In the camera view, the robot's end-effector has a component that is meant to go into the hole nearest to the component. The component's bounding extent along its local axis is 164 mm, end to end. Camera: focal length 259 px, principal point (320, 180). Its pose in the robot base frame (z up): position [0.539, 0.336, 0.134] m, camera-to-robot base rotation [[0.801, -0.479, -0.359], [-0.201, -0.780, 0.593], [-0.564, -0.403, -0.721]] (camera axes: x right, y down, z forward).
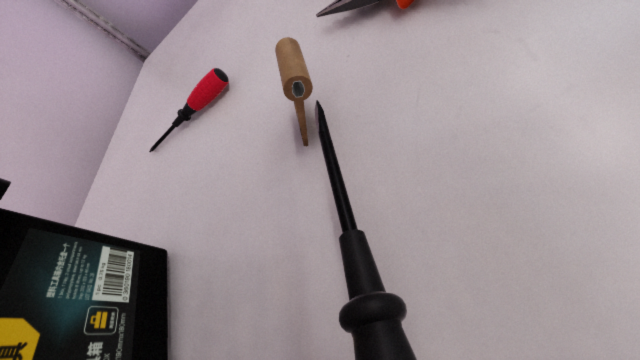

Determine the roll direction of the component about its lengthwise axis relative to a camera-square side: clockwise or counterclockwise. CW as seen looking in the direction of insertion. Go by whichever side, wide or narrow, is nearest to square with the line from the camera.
clockwise

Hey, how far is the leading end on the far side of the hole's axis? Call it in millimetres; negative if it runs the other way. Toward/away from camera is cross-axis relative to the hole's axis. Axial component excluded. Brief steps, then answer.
Leading end at (316, 104), hole at (298, 89)
Gap along the axis ≈ 27.3 mm
Pushed straight in, it lands at (306, 72)
Its miss has a component of 13.6 px closer to the camera
Scale that way ≈ 1.72 px/mm
Offset = 13.6 / 1.72 = 7.9 mm
=> -7.9

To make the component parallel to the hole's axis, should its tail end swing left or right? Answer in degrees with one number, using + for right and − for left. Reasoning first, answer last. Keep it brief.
Leading end at (316, 104)
50 mm back along its center line: (339, 190)
If it were straight, that would be at (344, 195)
The difference has a component of 4.3 px left
At about 3.03 px/mm, that's 4.3 / 3.03 = 1.4 mm
Its tail end leans asin(1.4 / 50) = 2° that way, so its leading end points right
=> 2

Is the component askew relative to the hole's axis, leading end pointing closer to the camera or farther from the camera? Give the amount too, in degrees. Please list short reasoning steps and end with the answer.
Leading end at (316, 104)
50 mm back along its center line: (339, 190)
If it were straight, that would be at (344, 195)
The difference has a component of 6.1 px closer to the camera
At about 1.62 px/mm, that's 6.1 / 1.62 = 3.8 mm
Its tail end leans asin(3.8 / 50) = 4° that way, so its leading end points farther from the camera
=> farther, 4°

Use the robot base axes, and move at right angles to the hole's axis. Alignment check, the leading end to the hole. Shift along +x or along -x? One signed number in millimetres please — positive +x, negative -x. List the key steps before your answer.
Move right ≈ -6.4 mm, along [0.92, 0.00, -0.40]
Move farther from the camera ≈ 7.9 mm, along [-0.40, 0.00, -0.92]
x: -6.4 × 0.92 + 7.9 × -0.4 = -9.0 mm
=> -9.0

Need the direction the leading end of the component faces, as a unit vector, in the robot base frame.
[0.00, 1.00, -0.08]

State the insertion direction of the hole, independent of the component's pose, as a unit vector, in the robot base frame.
[0.00, 1.00, 0.00]
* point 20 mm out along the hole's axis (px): (304, 112)
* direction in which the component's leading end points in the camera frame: [-0.16, -0.74, 0.65]
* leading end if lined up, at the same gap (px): (306, 122)
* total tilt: 5°
